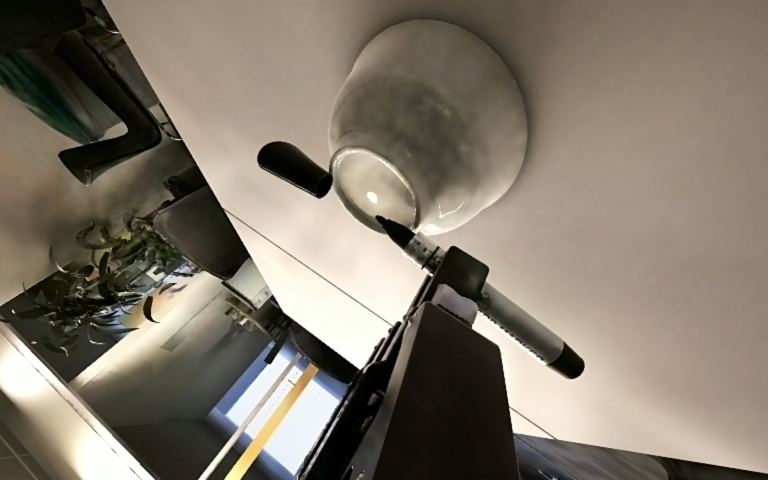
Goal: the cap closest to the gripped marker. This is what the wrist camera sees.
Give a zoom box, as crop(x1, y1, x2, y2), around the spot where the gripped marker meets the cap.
crop(290, 130, 440, 280)
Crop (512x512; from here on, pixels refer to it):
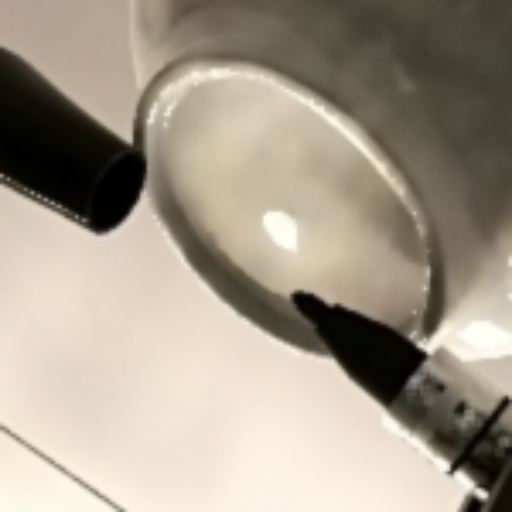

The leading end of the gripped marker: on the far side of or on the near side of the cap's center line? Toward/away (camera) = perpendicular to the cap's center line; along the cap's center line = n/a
far side

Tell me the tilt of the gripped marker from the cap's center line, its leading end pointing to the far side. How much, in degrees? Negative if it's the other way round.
-2

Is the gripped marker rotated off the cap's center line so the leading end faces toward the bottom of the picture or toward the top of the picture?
up

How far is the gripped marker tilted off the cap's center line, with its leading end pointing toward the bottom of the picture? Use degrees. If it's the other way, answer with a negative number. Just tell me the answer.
-8
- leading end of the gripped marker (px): (292,293)
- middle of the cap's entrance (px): (117,191)
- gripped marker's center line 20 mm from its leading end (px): (391,369)
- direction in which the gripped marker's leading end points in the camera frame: [-0.78, -0.61, 0.16]
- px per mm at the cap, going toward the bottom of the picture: 6.1
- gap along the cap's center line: 33.2 mm
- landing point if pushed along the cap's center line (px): (125,198)
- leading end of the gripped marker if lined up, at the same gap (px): (288,288)
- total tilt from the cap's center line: 8°
